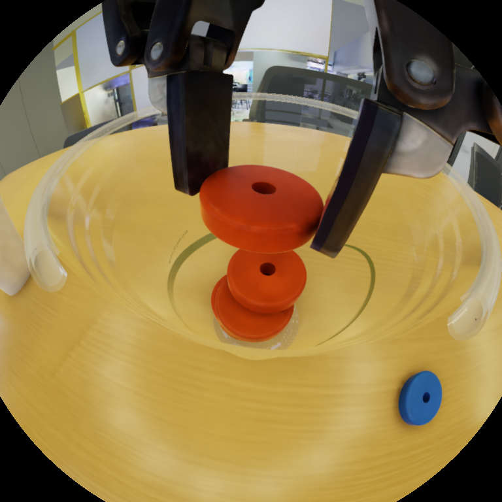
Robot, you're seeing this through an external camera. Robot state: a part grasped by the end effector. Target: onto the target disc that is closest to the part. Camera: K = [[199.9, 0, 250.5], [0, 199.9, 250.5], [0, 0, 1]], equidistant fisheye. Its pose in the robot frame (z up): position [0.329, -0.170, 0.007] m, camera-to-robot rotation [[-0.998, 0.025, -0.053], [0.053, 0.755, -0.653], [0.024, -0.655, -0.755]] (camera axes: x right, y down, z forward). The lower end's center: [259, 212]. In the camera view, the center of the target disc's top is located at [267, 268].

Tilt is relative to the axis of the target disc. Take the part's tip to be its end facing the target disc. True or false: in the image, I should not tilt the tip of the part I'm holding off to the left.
True

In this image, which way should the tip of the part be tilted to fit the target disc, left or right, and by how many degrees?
Right, 4.2 degrees

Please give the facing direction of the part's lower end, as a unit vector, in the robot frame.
[0.08, 0.03, -1.00]

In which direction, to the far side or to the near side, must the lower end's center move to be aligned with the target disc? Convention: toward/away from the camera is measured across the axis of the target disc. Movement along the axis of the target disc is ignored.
Far side

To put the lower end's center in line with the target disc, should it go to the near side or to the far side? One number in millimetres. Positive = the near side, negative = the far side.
-3.4

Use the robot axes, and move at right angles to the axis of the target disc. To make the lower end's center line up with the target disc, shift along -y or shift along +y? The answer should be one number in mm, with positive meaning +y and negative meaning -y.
-2.4

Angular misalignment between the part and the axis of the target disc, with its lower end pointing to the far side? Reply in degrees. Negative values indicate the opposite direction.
-2.3

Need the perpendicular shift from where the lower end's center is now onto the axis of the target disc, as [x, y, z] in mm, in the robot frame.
[-5.8, -2.4, 0.0]

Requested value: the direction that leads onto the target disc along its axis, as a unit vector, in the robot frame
[0.00, 0.00, -1.00]
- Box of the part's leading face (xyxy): [201, 184, 316, 256]
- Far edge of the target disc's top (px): [270, 239]
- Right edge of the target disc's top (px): [307, 272]
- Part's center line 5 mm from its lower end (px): [262, 199]
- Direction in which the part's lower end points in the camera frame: [-0.10, 0.67, 0.73]
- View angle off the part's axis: 54.5°
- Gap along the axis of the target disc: 34.7 mm
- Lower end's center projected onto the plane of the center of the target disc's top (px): [255, 273]
